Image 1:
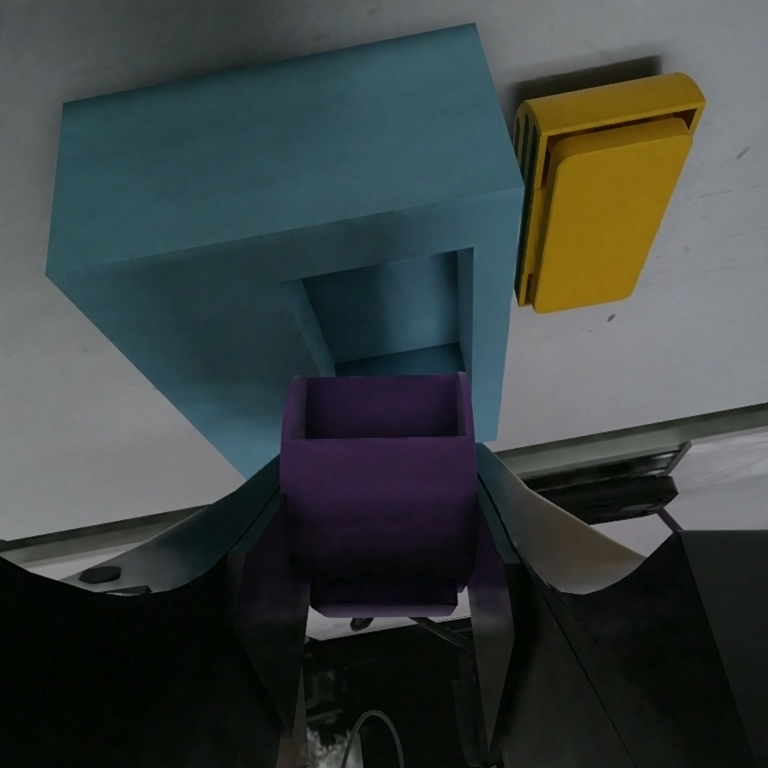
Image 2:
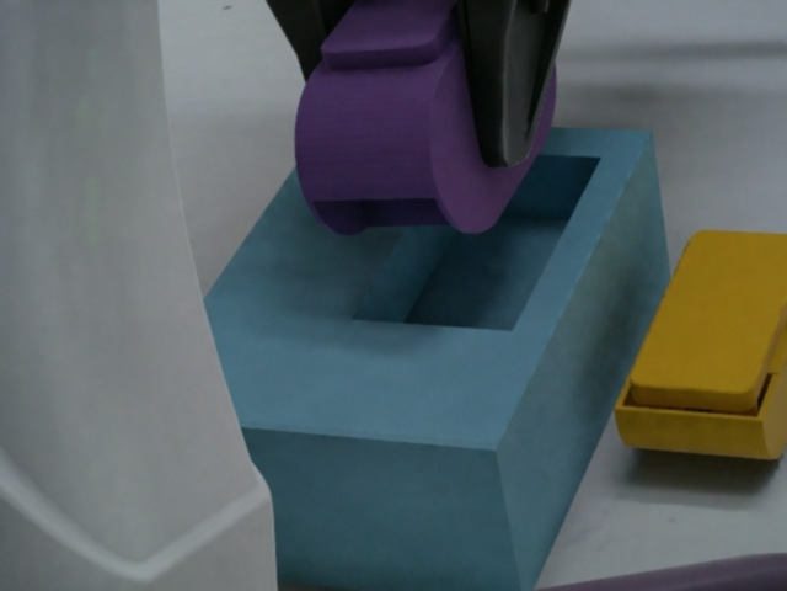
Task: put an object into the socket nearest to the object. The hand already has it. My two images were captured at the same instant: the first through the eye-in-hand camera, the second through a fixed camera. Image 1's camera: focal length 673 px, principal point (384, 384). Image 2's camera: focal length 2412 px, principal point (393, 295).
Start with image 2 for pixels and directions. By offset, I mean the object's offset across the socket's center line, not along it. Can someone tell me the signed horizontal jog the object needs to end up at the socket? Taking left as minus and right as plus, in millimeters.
+3.4 mm
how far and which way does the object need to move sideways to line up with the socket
3.4 mm right
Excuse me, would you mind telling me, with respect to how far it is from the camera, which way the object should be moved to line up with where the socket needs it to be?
Nearer the camera
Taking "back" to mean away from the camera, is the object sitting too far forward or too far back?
too far back
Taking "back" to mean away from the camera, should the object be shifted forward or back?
forward
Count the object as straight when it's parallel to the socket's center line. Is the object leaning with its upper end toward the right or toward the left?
Its upper end is leaning toward the left.
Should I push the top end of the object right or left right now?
Right
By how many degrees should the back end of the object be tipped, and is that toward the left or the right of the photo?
8°, toward the right.
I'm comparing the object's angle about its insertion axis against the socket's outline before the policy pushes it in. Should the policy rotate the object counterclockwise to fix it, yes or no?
Yes.
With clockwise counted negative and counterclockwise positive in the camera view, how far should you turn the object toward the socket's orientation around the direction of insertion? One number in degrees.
+4°
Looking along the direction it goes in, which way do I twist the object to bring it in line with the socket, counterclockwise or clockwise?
Twist it 4° counterclockwise.
